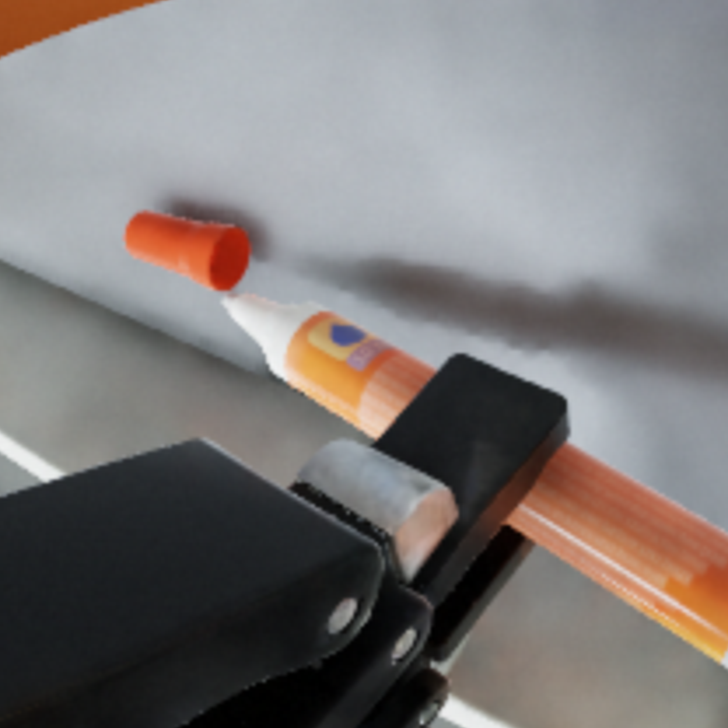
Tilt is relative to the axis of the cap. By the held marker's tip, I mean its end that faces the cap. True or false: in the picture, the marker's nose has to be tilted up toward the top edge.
False
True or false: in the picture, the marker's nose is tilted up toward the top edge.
True
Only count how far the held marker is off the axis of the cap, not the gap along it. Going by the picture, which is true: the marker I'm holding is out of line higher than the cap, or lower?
lower
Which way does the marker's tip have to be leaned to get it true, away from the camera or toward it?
Toward
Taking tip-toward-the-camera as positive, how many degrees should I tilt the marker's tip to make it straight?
11.6 degrees
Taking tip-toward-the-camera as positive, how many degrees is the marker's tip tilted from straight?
-11.6 degrees
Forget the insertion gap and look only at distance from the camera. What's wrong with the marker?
Too far from the camera.
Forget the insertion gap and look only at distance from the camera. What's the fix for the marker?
Move it toward the camera.
